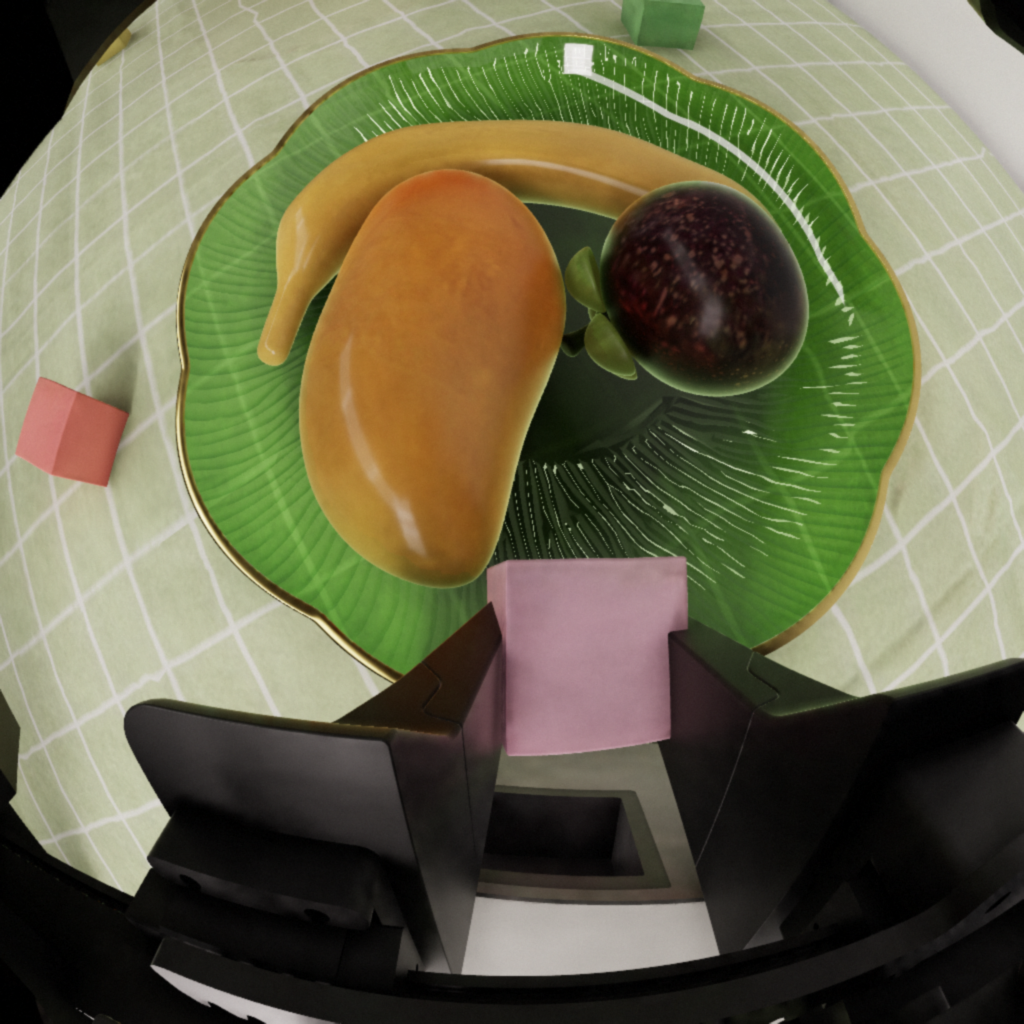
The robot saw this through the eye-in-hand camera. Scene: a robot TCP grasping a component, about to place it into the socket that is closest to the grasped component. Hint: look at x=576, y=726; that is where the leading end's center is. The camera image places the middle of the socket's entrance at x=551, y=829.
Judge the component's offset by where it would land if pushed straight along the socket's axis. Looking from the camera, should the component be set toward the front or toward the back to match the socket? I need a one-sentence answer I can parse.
It should be set toward the front.
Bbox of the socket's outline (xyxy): [456, 788, 645, 876]

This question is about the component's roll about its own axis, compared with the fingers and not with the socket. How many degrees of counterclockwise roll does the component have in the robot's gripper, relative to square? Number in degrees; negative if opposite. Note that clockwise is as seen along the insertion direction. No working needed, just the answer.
7.9
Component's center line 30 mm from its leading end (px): x=575, y=582
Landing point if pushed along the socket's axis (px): x=565, y=825

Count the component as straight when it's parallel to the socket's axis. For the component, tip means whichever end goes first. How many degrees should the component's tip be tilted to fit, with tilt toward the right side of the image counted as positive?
-5.6°

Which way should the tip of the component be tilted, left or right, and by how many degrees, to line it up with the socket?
Left, 5.6 degrees
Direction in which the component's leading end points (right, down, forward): [0.02, 0.99, -0.15]

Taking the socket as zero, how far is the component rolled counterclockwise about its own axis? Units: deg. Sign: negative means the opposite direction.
10.8

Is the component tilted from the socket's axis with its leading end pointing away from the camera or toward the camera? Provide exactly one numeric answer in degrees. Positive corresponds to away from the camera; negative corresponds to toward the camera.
-2.0

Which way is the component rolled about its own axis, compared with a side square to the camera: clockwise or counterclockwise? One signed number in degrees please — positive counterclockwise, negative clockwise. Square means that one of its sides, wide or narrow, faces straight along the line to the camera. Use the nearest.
14.0
